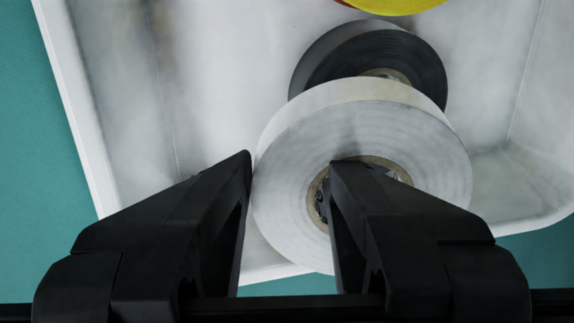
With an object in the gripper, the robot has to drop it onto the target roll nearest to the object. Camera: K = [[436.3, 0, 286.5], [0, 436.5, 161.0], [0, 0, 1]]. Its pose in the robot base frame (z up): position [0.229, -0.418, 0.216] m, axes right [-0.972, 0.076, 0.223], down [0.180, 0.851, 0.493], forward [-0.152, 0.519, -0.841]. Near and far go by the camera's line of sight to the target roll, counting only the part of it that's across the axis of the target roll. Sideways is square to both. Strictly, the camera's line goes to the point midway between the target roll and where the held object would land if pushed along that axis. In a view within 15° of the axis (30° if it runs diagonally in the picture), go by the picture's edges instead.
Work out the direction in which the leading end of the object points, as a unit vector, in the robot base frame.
[-0.24, -0.03, -0.97]
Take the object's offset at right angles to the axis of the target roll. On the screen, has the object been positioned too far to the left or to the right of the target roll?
It has been positioned too far to the left.
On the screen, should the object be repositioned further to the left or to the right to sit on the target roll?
It should be repositioned further to the right.
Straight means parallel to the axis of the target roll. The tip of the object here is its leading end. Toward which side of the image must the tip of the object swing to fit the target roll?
Left
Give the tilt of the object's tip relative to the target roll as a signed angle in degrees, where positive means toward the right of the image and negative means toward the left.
+12°
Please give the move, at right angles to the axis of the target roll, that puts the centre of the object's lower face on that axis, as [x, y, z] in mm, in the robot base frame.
[-18.3, -11.2, 0.0]
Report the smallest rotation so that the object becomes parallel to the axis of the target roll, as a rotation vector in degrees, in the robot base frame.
[2, -14, 0]
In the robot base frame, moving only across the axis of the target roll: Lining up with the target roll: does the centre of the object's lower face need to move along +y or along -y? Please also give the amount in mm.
11 mm -y
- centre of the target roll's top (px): x=375, y=110
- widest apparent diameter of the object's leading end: 203 px
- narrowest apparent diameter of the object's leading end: 165 px
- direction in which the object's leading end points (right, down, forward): [0.01, -0.55, 0.84]
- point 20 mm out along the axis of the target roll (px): x=395, y=131
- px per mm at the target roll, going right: 2.4
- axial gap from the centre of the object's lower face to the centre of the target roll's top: 24 mm
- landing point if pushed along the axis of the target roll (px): x=334, y=141
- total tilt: 14 degrees
